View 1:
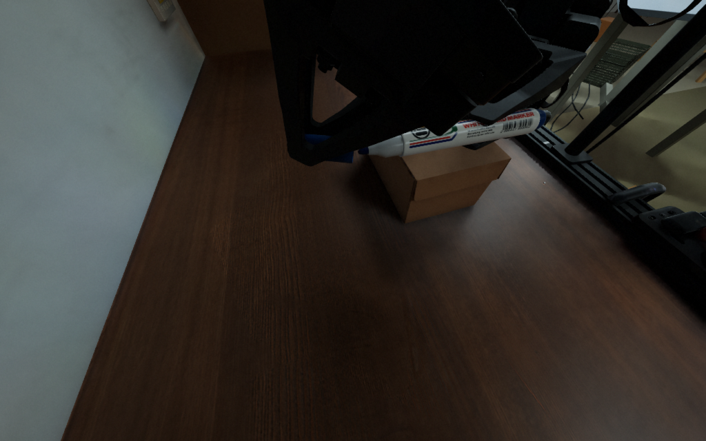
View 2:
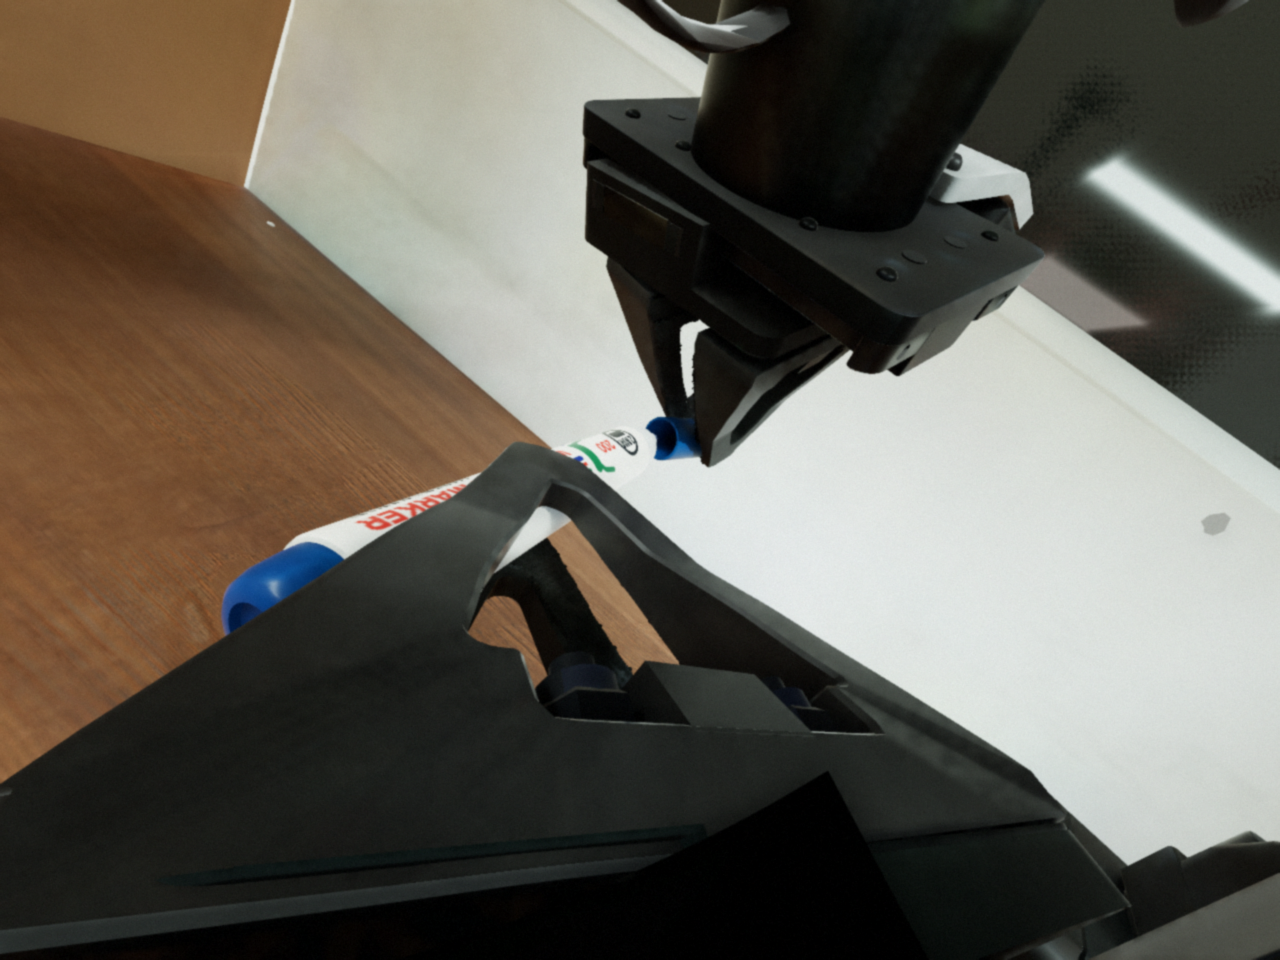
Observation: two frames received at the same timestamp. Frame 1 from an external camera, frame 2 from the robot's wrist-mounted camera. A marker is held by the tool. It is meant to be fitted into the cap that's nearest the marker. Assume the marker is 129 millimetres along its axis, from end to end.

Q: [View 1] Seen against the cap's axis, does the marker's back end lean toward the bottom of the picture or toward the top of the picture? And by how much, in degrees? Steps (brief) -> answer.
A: Leading end at (357, 152)
50 mm back along its center line: (431, 138)
If it were straight, that would be at (437, 159)
The difference has a component of 21.1 px toward the top of the picture
At about 1.68 px/mm, that's 21.1 / 1.68 = 12.6 mm
Its back end leans asin(12.6 / 50) = 15° that way, so its leading end points toward the bottom of the picture
Final answer: up, 15°
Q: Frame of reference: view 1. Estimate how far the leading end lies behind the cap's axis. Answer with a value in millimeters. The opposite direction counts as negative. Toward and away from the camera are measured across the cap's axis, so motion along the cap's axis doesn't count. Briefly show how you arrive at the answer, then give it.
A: View 1: leading end at (357, 152), cap at (353, 150)
View 2: leading end at (654, 437), cap at (660, 438)
Let g be the gap along the axis, d the offset away from view 1's camera, and s the offset downward in view 1
s ≈ 0.5 mm
In view 1 it looks 2.8 mm out along the axis: 1.0 g + 0.04 d = 2.8
In view 2 it looks -0.4 mm across the axis (down is positive): 0.98 d + 0.19 s = -0.4
Solving: g = 2.8 mm, d = -0.5 mm
Final answer: -0.5
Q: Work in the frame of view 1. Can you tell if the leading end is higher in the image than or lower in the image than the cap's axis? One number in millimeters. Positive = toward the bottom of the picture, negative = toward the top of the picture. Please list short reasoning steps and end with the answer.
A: Leading end at (357, 152), cap at (353, 150)
Gap along the axis ≈ 2.9 mm
Pushed straight in, it lands at (353, 151)
Its miss has a component of 0.9 px toward the bottom of the picture
Scale that way ≈ 1.67 px/mm
Offset = 0.9 / 1.67 = 0.5 mm
Final answer: 0.5
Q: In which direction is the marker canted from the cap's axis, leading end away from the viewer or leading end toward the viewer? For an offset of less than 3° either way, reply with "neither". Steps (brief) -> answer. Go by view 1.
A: If it were straight, the marker would be seen about 89° from end-on
It's seen about 101° from end-on
Its back end leans 101 - 89 = 12° away from the viewer, so its leading end points toward the viewer
Final answer: toward
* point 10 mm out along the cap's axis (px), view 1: (369, 152)
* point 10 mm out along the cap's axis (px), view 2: (643, 438)
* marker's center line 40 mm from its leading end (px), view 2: (608, 460)
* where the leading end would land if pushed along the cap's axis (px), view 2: (658, 437)
